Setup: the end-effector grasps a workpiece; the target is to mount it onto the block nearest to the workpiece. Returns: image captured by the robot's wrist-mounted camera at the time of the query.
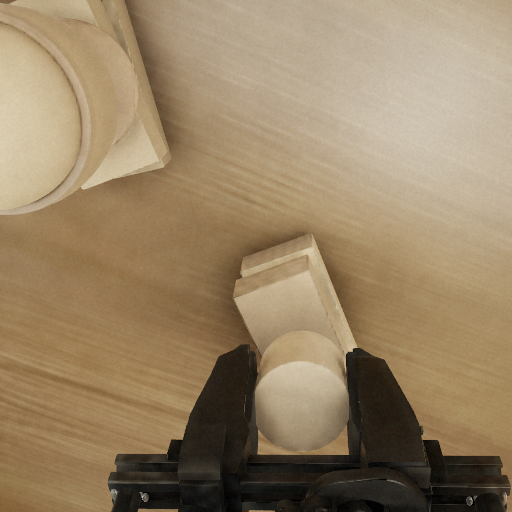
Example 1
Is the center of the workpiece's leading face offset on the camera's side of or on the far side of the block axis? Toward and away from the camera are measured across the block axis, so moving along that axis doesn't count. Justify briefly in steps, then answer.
Leading end at (302, 369), block at (300, 351)
Gap along the axis ≈ 16.5 mm
Pushed straight on, it lands at (301, 344)
Its miss has a component of 7.0 px towards the camera
Scale that way ≈ 2.33 px/mm
Offset = 7.0 / 2.33 = 3.0 mm
Answer: Camera's side

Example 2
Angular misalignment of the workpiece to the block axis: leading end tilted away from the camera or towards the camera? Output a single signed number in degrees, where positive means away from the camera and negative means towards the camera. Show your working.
Leading end at (302, 369)
30 mm back along its center line: (301, 405)
If it were straight, that would be at (303, 426)
The difference has a component of 19.6 px towards the camera
At about 2.77 px/mm, that's 19.6 / 2.77 = 7.1 mm
Its tail end leans asin(7.1 / 30) = 14° that way, so its leading end points away from the camera
Answer: 14

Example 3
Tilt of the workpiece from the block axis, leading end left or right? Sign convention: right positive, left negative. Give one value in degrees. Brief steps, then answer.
Leading end at (302, 369)
30 mm back along its center line: (301, 405)
If it were straight, that would be at (303, 426)
The difference has a component of 1.4 px left
At about 3.4 px/mm, that's 1.4 / 3.4 = 0.4 mm
Its tail end leans asin(0.4 / 30) = 1° that way, so its leading end points right
Answer: 1
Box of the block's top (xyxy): [231, 269, 365, 424]
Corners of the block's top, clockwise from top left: (231, 297), (309, 269), (365, 402), (292, 424)
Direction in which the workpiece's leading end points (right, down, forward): [0.08, -0.16, 0.98]
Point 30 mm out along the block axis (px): (301, 401)
